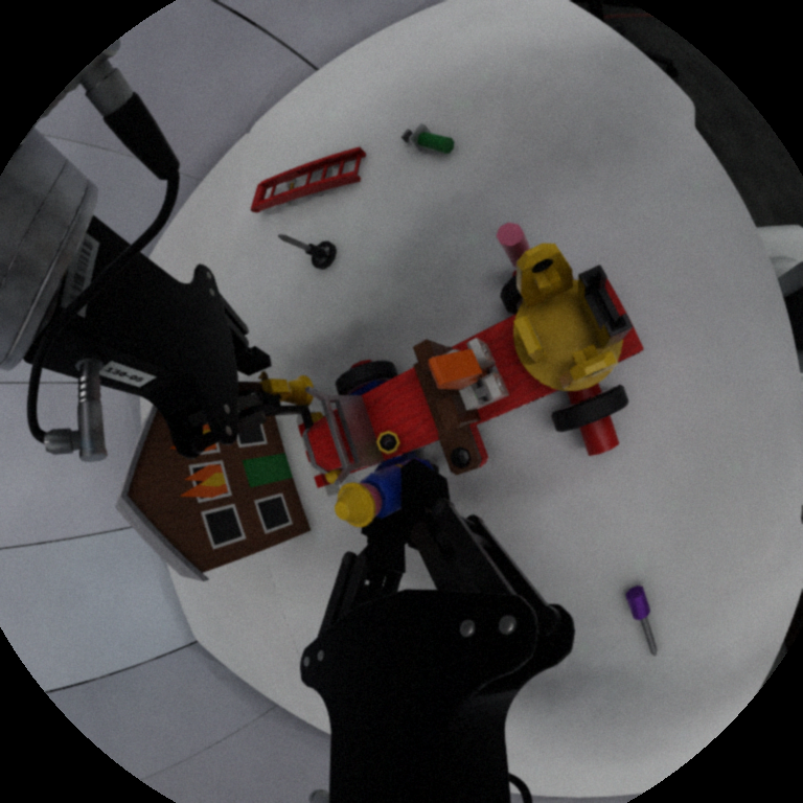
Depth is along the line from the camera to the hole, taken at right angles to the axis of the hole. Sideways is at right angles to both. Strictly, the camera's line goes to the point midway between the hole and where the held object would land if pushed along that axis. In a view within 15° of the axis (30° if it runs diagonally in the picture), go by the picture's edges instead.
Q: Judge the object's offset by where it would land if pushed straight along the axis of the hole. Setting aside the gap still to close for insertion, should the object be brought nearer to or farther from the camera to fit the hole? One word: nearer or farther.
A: nearer
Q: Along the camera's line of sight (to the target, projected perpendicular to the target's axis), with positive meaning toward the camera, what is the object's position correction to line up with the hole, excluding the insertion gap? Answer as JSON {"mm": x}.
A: {"mm": 1.8}
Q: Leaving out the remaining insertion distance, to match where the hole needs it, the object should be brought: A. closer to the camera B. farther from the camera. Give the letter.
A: A
